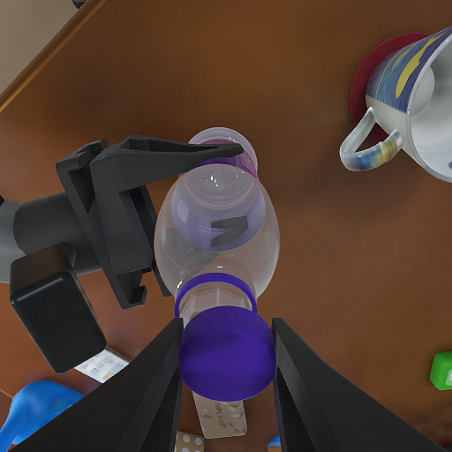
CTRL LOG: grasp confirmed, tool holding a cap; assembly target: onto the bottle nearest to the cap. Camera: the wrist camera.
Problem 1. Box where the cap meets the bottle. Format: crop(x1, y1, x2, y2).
crop(170, 200, 350, 380)
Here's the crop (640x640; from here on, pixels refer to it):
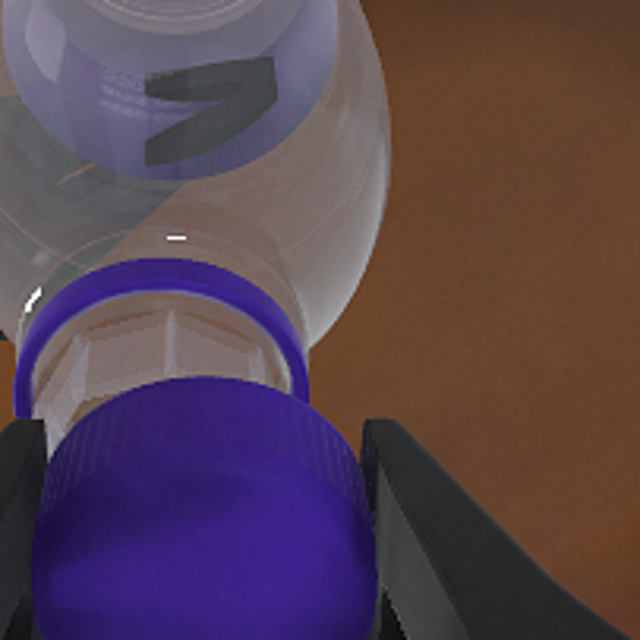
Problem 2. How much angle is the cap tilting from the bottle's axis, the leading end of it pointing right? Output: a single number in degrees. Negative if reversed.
0.6
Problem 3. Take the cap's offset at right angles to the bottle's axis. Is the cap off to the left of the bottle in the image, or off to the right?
It's off to the right.
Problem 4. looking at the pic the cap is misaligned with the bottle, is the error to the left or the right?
to the right
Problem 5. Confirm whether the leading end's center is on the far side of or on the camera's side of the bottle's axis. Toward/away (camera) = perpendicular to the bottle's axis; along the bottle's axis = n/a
Far side
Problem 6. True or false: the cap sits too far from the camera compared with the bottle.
True
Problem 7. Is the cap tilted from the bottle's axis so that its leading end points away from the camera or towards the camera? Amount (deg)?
0.9° away
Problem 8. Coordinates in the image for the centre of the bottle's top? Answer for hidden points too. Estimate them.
(160, 474)
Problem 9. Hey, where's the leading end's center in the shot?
(203, 505)
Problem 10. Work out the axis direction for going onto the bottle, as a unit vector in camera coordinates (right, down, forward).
[-0.01, -0.44, 0.90]
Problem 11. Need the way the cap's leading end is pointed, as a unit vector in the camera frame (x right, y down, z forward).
[0.00, -0.42, 0.91]
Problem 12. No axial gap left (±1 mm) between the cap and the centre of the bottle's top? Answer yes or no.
Yes
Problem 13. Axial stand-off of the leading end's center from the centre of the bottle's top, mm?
0.9 mm
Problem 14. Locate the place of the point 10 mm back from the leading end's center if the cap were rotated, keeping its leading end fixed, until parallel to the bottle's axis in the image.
(205, 593)
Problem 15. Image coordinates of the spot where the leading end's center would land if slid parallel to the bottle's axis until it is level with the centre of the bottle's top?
(203, 497)
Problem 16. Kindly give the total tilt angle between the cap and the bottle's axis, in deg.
1.1
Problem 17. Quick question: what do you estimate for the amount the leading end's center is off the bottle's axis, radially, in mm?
4.8
